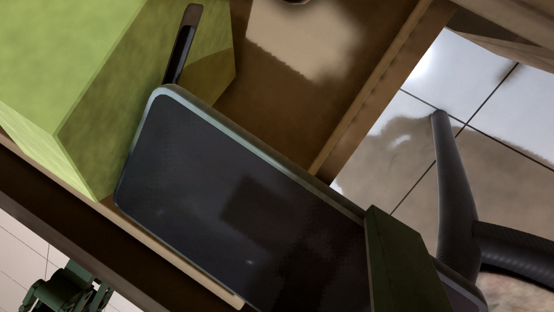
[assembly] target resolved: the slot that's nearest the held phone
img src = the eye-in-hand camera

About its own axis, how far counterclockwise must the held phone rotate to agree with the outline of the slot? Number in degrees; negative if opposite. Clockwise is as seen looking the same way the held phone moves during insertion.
2
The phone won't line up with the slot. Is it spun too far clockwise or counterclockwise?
It's spun 2° too far clockwise.
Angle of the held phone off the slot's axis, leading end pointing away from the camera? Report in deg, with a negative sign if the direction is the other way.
-3
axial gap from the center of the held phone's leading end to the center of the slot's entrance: 0.002 m
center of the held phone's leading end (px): (135, 144)
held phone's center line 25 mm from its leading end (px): (175, 172)
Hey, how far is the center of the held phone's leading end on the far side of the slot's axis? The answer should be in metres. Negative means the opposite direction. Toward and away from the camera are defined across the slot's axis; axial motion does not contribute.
-0.003
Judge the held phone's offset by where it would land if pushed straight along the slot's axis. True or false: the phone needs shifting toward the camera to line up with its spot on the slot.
False
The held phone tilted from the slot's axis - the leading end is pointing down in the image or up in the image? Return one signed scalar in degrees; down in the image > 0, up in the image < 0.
-2
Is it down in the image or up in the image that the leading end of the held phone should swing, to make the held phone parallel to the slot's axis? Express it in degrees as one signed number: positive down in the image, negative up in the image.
2
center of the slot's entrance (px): (164, 99)
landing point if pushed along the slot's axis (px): (131, 142)
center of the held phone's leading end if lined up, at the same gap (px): (168, 101)
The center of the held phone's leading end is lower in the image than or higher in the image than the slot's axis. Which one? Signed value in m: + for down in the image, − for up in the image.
0.027
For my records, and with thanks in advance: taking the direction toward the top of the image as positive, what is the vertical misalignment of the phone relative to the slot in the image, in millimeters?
-27 mm
